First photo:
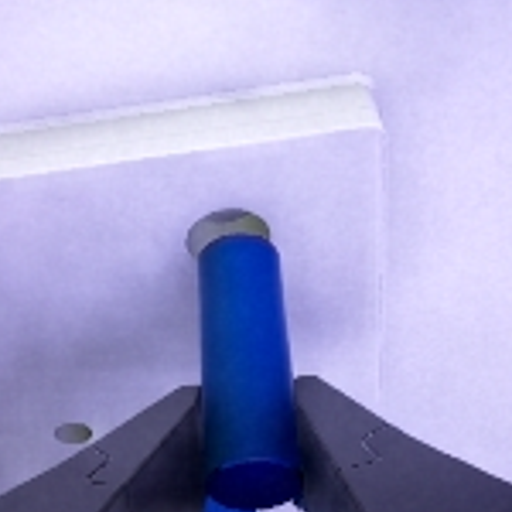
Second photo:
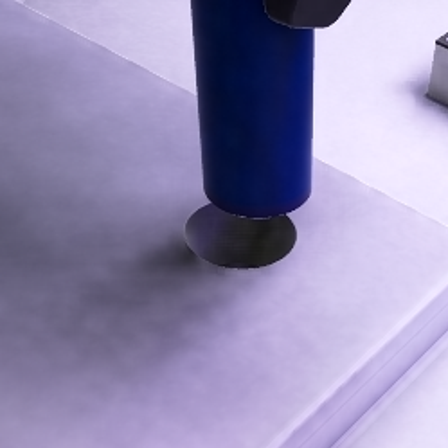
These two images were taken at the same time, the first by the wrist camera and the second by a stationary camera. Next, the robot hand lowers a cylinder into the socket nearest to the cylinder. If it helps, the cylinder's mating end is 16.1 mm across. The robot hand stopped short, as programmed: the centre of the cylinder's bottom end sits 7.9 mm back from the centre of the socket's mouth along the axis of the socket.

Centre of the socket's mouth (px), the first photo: [228, 240]
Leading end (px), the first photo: [238, 261]
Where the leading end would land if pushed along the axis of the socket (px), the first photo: [234, 232]
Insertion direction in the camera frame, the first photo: [-0.10, -0.74, 0.67]

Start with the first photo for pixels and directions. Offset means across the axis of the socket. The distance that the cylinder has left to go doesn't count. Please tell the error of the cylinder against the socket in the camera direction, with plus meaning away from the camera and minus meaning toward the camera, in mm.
-2 mm

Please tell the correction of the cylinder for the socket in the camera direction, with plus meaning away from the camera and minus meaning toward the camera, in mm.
+2 mm
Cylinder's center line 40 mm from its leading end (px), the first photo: [250, 436]

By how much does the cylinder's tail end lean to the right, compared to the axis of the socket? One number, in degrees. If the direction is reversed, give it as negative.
-3

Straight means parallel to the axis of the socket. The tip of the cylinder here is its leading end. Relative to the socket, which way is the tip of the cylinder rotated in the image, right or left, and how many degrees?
Right, 3 degrees
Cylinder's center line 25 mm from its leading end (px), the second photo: [253, 34]
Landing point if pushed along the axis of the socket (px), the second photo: [257, 229]

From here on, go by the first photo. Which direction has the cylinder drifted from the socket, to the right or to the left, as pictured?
It has drifted to the right.

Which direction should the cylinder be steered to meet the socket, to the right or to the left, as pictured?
It should be steered to the left.
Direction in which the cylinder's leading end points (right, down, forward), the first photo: [-0.04, -0.74, 0.67]
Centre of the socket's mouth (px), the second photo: [241, 232]
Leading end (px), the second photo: [258, 188]
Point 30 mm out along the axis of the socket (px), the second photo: [243, 59]
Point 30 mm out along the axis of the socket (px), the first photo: [244, 359]

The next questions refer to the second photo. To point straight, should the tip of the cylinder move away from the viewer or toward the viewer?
away
